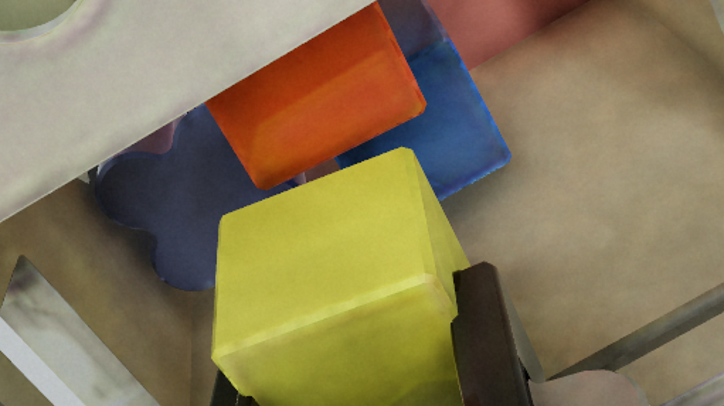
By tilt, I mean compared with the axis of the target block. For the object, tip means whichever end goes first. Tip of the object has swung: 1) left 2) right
2
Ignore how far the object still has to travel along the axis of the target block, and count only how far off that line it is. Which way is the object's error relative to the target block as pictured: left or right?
Left
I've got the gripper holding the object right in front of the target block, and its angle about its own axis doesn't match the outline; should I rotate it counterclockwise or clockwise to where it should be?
Rotate it 4° counterclockwise.
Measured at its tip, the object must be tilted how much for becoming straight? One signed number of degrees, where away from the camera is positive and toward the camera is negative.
+9°
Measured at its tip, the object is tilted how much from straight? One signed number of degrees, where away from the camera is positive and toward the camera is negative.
-9°
